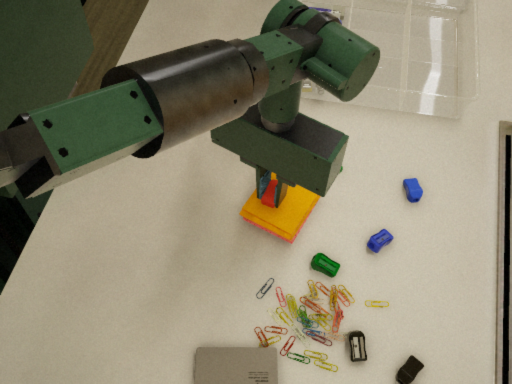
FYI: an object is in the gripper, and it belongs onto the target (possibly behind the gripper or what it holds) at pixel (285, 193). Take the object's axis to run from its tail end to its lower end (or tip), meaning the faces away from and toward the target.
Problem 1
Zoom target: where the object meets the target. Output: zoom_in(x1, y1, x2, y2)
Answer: zoom_in(180, 90, 370, 280)
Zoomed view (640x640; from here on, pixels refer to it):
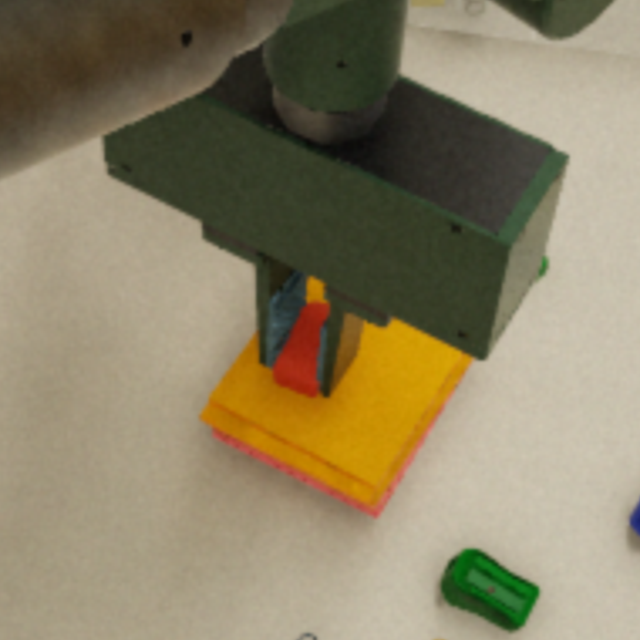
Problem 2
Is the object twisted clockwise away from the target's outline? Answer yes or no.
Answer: No
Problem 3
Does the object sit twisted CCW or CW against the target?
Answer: It sits twisted 6° CCW.
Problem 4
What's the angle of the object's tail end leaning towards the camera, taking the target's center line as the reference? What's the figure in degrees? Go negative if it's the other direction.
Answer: 4
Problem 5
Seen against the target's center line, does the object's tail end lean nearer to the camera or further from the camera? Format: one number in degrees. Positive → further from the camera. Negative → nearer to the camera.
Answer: -4
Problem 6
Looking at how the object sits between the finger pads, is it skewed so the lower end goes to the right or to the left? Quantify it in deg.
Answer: right, 1°
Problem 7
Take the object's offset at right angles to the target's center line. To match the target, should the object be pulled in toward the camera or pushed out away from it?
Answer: Pushed out
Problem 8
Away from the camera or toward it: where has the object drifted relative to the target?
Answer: Toward it
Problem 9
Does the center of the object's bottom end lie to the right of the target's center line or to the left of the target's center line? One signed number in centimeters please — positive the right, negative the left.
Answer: -1.69
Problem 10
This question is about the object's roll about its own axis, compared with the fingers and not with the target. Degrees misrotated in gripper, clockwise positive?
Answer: -5°
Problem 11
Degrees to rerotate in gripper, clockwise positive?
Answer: +5°
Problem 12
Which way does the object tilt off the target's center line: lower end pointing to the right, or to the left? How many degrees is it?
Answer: right, 2°
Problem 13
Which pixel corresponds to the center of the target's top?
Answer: [355, 347]
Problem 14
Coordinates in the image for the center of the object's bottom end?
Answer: [312, 355]
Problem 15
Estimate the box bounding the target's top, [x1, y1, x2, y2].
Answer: [220, 236, 491, 481]
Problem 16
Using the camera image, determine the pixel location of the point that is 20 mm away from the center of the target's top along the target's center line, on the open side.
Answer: [357, 320]
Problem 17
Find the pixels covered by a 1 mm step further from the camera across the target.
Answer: 2.1
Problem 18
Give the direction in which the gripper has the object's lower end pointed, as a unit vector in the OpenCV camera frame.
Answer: [0.04, 0.48, 0.88]
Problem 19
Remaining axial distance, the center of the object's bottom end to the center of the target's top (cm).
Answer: Unclear from this far: roughly 0.00 to 4.70 cm. A closer look would settle it.
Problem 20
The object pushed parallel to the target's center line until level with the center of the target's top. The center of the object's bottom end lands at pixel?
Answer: [312, 360]
